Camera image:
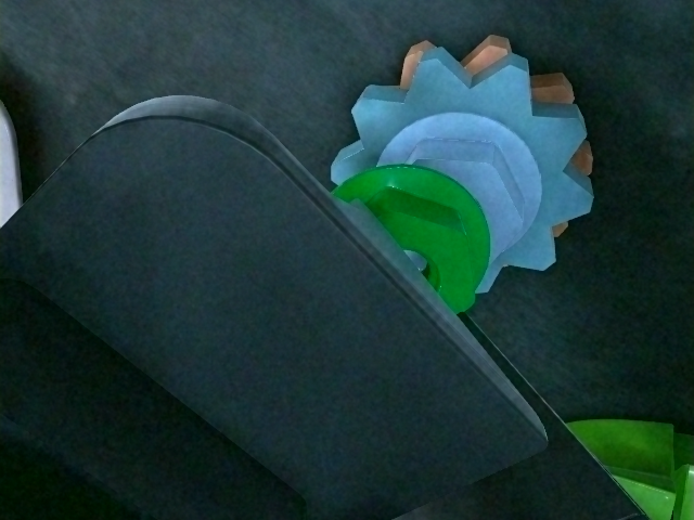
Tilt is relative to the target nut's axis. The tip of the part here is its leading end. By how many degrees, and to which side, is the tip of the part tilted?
12° to the left
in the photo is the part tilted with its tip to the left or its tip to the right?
left
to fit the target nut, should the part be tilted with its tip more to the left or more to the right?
right
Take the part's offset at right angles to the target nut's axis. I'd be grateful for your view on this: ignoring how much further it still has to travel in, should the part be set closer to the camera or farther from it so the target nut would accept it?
closer
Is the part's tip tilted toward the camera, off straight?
No.
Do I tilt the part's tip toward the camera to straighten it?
Yes.
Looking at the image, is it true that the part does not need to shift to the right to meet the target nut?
No
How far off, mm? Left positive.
8 mm
